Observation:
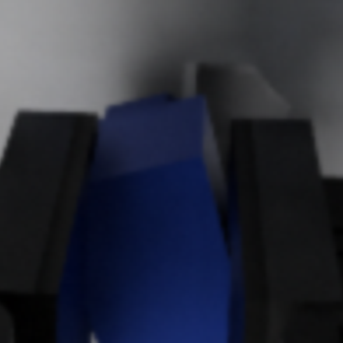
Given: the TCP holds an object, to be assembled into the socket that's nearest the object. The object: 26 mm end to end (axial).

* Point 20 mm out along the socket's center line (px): [213, 237]
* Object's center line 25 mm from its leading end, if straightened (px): [130, 281]
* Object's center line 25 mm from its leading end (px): [160, 286]
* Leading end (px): [168, 178]
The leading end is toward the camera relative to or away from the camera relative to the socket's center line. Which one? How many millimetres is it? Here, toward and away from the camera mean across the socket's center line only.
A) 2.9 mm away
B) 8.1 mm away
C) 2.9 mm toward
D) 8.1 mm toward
A
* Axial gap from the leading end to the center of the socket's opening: 2.2 mm
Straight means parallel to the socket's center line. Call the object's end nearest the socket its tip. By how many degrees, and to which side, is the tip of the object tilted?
5.7° to the left
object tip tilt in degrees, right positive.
-5.7
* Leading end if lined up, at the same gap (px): [231, 167]
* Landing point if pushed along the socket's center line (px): [170, 170]
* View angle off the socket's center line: 19.4 degrees
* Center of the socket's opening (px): [233, 160]
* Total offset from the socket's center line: 6.2 mm
